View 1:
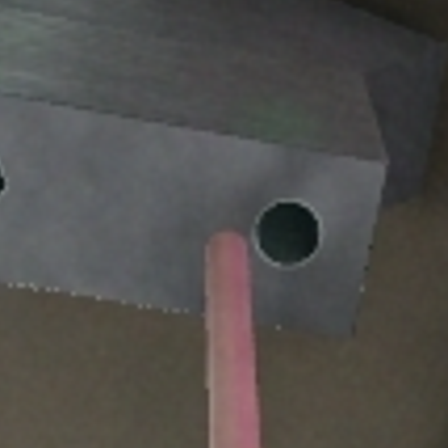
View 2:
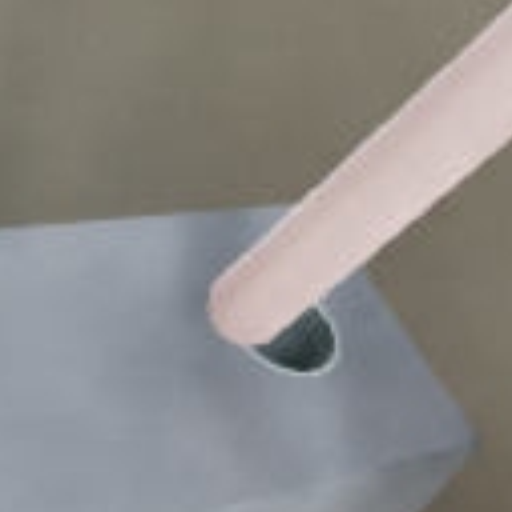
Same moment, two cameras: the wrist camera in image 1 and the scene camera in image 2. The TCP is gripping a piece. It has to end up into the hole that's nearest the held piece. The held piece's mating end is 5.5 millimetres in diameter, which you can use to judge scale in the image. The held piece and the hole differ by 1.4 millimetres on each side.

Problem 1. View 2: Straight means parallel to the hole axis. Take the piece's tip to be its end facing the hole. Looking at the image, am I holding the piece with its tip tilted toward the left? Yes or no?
Yes

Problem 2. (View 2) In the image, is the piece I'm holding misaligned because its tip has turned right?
No

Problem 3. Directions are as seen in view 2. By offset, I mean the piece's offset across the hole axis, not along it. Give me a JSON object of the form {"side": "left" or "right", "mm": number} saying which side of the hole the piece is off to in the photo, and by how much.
{"side": "left", "mm": 3}

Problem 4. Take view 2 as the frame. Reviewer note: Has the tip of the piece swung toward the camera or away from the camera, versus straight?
The tip has swung 4° away from the camera.

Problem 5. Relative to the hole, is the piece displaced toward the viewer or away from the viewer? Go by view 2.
Toward the viewer
